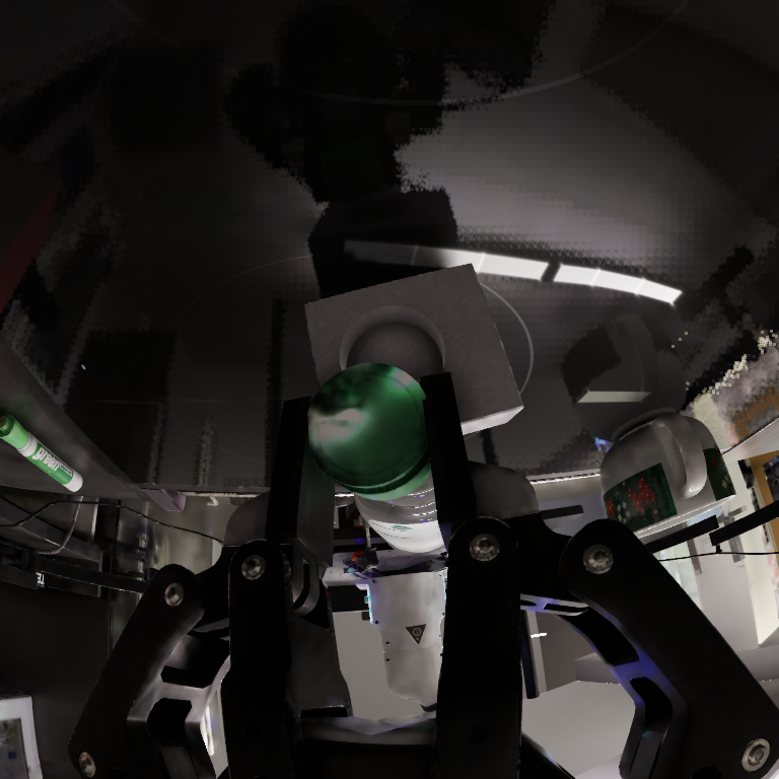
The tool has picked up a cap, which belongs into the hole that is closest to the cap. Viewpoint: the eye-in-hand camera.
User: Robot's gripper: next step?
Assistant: Tilt the cap's tail end 7° right and 7° toward the bottom of the picture, pivoting on its leading end. Shift the cap 2 mm right and 28 mm toward the top of the picture. Then push it straight in.
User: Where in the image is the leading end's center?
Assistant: (383, 444)
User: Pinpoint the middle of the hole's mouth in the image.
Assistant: (391, 353)
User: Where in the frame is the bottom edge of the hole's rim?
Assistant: (392, 405)
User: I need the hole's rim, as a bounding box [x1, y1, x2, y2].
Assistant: [339, 305, 445, 405]
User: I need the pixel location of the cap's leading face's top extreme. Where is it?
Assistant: (384, 391)
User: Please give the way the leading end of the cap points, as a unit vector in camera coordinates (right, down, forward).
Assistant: [0.19, 0.38, 0.90]
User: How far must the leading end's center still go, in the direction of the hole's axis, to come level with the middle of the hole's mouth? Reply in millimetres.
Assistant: 4 mm
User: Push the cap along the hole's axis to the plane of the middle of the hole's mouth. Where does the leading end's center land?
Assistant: (384, 446)
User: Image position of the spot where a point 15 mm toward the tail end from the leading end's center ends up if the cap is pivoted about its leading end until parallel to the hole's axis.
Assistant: (377, 435)
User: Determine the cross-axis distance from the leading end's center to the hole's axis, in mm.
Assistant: 28 mm
